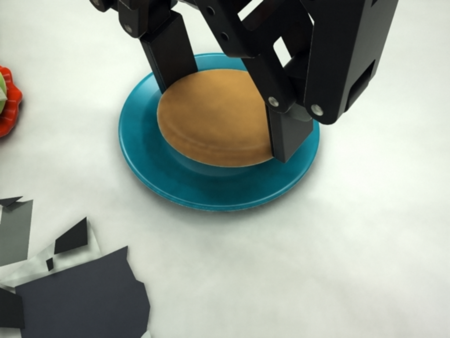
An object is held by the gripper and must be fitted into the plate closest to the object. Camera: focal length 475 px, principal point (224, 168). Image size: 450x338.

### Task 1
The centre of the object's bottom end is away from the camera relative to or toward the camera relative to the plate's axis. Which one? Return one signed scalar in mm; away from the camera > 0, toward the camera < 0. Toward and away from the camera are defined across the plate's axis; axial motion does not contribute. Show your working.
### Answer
Lower end at (227, 122), plate at (219, 121)
Gap along the axis ≈ 9.1 mm
Pushed straight in, it lands at (226, 134)
Its miss has a component of 12.8 px toward the camera
Scale that way ≈ 1.57 px/mm
Offset = 12.8 / 1.57 = 8.2 mm
=> -8.2
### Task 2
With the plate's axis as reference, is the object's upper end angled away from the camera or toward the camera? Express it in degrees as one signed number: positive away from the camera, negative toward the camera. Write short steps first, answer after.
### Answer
If it were straight, the object would be seen about 40° from end-on
It's seen about 51° from end-on
Its upper end leans 51 - 40 = 11° away from the camera, so its lower end points toward the camera
=> 11
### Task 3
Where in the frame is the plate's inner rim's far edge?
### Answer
(222, 57)
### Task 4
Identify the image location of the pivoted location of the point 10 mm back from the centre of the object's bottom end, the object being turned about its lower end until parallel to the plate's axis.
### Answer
(228, 108)
